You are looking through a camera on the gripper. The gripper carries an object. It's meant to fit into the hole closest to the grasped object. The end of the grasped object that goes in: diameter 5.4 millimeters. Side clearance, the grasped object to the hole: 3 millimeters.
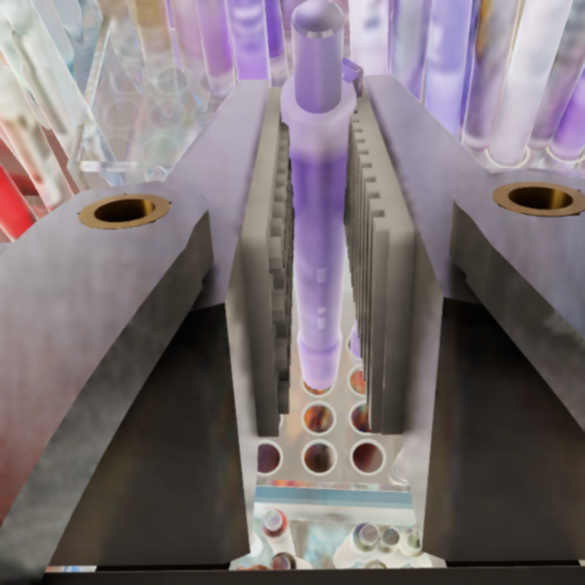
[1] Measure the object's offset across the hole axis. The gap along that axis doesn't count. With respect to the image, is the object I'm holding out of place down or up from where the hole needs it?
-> down

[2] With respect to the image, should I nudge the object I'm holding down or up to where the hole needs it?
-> up
